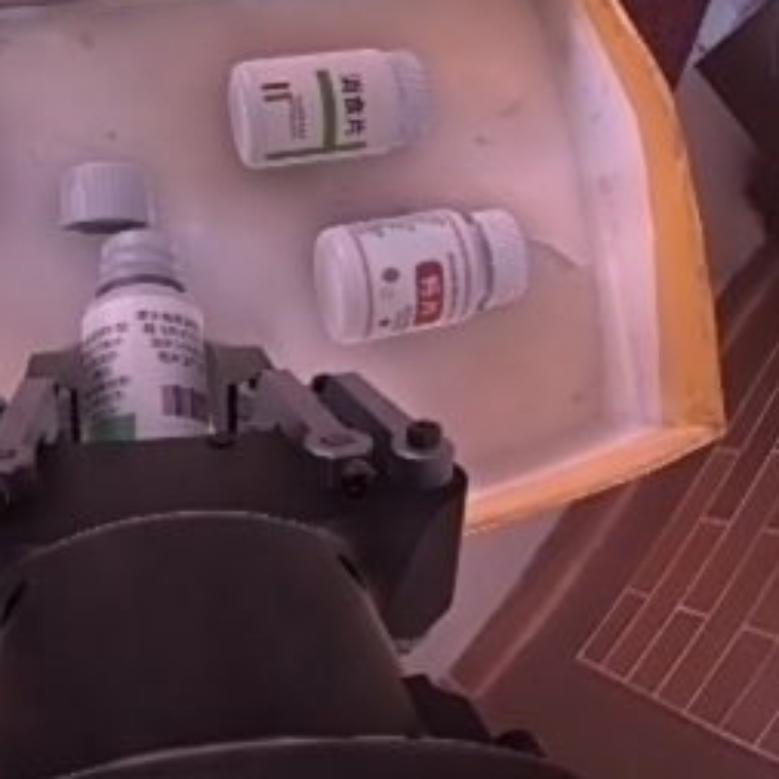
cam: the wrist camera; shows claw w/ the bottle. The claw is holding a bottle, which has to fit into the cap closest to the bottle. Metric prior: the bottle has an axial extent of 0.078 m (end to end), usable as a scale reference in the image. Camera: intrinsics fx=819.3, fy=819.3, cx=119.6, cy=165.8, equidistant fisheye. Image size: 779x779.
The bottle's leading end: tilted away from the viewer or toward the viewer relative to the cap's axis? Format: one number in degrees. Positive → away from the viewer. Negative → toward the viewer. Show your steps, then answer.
If it were straight, the bottle would be seen about 82° from end-on
It's seen about 58° from end-on
Its tail end leans 82 - 58 = 24° toward the viewer, so its leading end points away from the viewer
Answer: 24
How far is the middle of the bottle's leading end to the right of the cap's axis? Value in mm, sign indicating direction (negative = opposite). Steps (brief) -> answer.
Leading end at (138, 249), cap at (106, 226)
Gap along the axis ≈ 8.1 mm
Pushed straight in, it lands at (137, 222)
Its miss has a component of 30.8 px to the right
Scale that way ≈ 3.34 px/mm
Offset = 30.8 / 3.34 = 9.2 mm
Answer: 9.2
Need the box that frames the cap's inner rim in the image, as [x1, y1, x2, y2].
[64, 219, 148, 233]
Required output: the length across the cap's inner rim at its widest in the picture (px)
84 px
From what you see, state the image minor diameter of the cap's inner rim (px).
14 px
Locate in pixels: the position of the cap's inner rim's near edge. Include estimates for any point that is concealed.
(105, 219)
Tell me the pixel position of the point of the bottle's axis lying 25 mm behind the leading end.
(142, 325)
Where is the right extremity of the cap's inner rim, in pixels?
(149, 225)
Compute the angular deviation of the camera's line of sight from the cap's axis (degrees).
80°
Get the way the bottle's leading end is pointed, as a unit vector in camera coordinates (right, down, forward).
[-0.03, -0.79, 0.61]
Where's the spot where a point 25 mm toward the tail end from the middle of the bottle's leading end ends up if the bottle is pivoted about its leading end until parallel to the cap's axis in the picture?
(141, 334)
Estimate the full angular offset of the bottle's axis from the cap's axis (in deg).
24°
